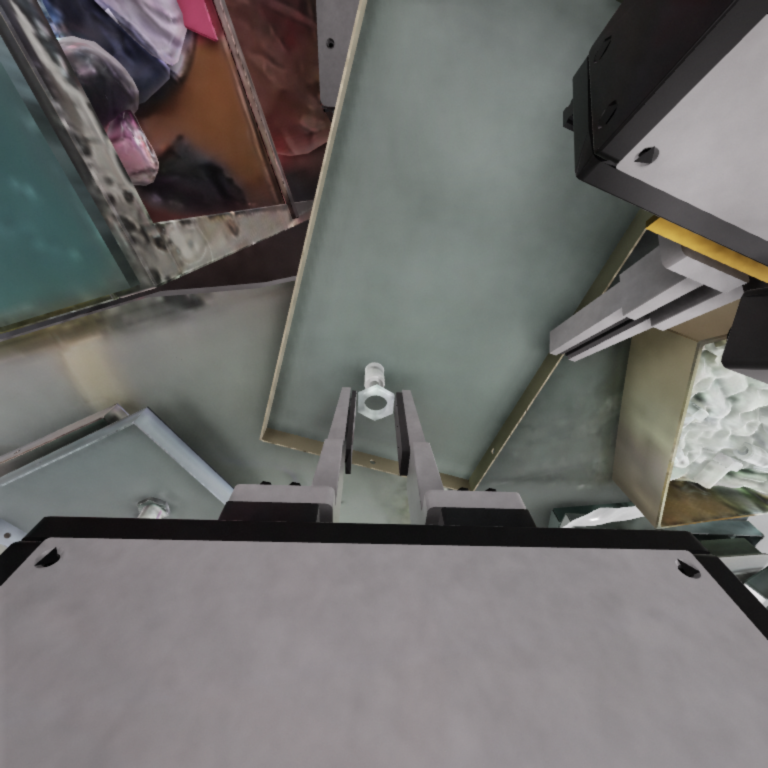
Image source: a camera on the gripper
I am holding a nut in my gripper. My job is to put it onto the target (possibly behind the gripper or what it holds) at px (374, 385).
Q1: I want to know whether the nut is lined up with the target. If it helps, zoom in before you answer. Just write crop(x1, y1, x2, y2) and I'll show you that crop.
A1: crop(340, 350, 440, 450)
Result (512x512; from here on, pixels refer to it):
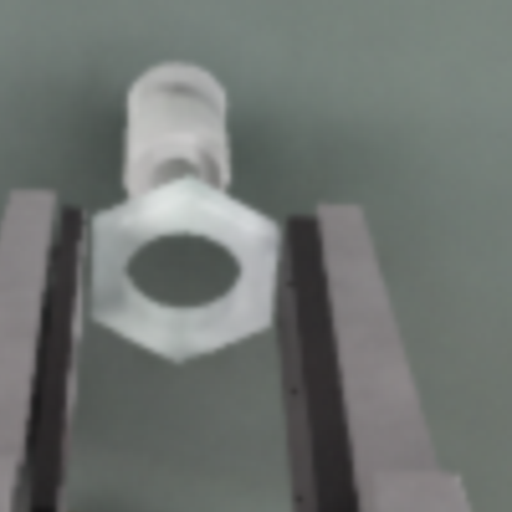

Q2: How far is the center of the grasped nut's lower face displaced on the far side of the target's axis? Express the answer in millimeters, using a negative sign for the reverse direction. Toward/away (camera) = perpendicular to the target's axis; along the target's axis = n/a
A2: -2.8

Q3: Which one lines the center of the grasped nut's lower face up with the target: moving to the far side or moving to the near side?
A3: Far side

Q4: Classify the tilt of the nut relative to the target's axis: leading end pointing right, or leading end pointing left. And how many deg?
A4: Right, 1 degree

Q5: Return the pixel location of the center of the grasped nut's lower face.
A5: (183, 260)

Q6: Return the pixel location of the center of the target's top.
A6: (177, 181)

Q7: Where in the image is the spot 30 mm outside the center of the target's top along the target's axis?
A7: (178, 341)

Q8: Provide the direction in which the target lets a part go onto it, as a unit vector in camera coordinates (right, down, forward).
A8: [-0.03, -0.48, 0.88]

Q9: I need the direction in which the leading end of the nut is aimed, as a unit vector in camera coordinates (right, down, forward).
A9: [-0.01, -0.53, 0.85]

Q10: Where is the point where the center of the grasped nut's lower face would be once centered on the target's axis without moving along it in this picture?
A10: (178, 285)

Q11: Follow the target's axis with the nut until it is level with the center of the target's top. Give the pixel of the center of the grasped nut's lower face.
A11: (182, 158)
